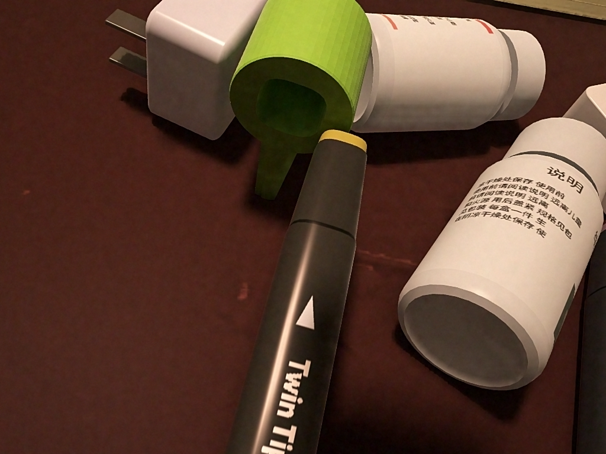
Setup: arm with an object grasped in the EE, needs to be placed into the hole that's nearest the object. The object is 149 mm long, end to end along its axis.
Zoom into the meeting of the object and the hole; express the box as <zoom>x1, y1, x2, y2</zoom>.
<zoom>220, 0, 580, 360</zoom>
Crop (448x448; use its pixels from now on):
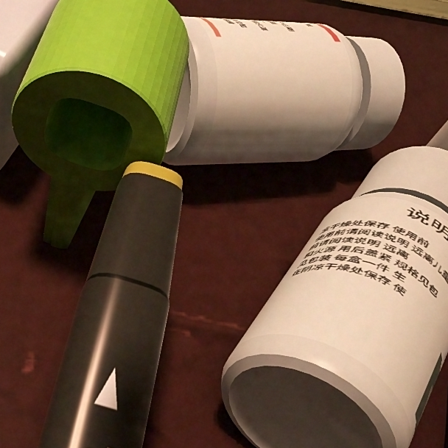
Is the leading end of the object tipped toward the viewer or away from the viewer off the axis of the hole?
toward
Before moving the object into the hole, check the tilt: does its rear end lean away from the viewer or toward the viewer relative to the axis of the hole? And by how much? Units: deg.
6° away
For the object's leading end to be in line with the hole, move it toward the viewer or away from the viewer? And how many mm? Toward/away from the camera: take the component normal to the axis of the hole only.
3.3 mm toward
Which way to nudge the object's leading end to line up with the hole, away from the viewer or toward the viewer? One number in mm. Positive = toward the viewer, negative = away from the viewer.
+3.3
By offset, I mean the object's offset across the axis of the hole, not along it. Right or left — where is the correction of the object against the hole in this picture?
Left
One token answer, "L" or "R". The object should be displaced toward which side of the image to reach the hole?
L
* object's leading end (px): (152, 180)
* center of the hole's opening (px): (87, 136)
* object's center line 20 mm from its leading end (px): (130, 272)
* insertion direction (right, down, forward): [0.22, -0.80, 0.56]
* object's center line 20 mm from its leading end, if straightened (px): (131, 265)
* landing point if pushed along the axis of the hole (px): (154, 169)
